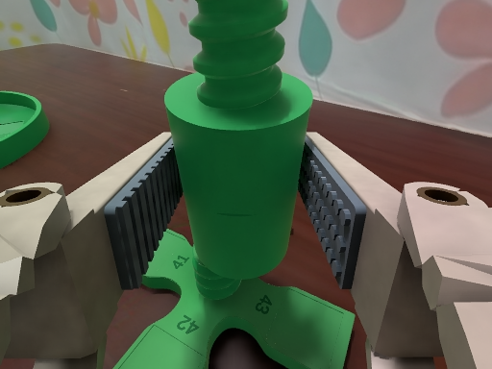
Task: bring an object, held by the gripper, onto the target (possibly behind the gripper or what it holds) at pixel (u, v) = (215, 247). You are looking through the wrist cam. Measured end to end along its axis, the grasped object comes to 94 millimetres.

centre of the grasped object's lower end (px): (241, 236)
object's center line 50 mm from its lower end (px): (239, 142)
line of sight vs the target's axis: 40.4°
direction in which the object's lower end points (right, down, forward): [0.00, 0.74, 0.67]
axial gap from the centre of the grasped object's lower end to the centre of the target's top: 0.73 cm
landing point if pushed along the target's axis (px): (241, 247)

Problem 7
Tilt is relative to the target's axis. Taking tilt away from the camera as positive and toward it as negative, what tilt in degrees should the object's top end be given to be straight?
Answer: +4.6°

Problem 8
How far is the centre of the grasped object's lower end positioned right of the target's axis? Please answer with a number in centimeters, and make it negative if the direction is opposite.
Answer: +1.20

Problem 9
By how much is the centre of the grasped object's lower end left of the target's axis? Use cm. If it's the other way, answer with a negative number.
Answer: -1.20
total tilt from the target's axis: 4.7°
